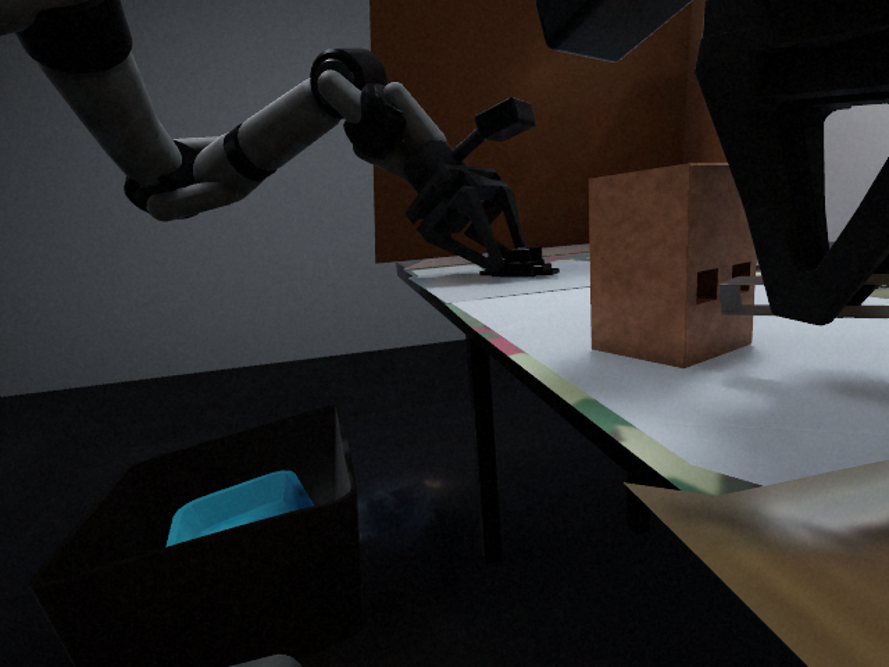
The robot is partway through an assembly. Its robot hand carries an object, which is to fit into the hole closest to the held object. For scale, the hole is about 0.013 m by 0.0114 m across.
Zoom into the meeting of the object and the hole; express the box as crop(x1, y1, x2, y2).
crop(670, 250, 810, 390)
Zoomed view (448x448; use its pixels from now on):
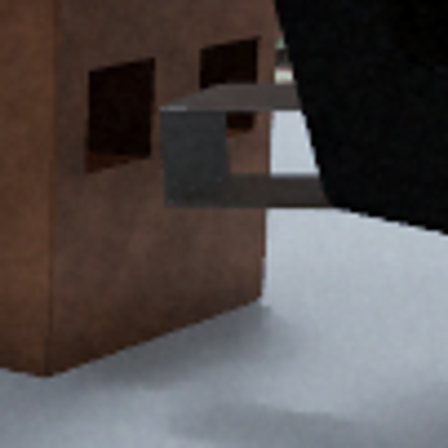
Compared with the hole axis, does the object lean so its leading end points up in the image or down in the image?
Down
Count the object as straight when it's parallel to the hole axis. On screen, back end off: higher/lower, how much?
Higher, 4°
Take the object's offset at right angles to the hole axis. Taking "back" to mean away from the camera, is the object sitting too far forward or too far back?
too far forward
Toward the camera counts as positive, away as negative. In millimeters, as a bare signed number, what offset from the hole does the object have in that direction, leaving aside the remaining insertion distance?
4.6
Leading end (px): (191, 144)
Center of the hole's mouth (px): (120, 115)
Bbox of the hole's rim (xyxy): [85, 57, 155, 174]
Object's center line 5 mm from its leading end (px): (241, 144)
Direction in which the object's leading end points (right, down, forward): [-0.54, -0.06, 0.84]
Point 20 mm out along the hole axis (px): (315, 126)
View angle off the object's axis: 62°
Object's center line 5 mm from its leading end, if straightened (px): (240, 147)
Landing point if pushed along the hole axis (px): (94, 137)
